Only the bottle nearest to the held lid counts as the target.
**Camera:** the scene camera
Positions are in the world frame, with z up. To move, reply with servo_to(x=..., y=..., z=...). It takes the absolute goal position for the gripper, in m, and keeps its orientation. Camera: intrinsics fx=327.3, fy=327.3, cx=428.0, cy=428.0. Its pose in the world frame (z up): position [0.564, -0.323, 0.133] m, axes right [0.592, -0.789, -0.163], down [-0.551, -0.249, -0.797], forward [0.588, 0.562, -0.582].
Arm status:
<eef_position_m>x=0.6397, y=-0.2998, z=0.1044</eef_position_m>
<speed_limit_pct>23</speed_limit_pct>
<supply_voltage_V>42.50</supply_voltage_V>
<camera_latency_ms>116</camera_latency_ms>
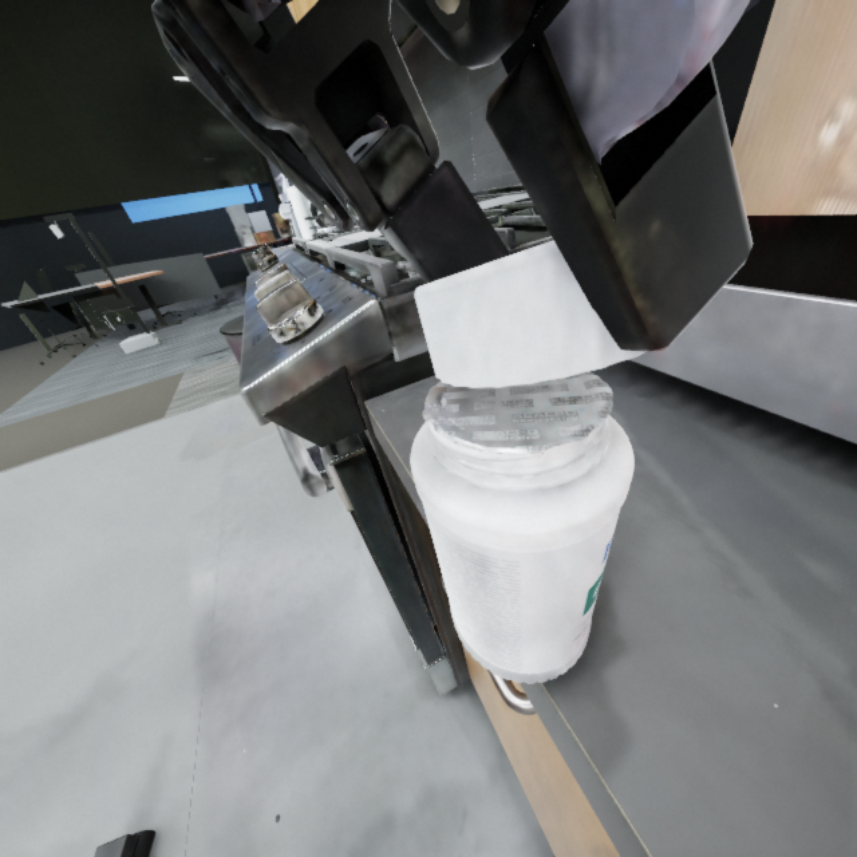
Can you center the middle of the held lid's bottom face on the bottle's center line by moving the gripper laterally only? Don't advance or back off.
servo_to(x=0.6291, y=-0.2964, z=0.1044)

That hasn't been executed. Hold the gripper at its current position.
servo_to(x=0.6397, y=-0.2998, z=0.1044)
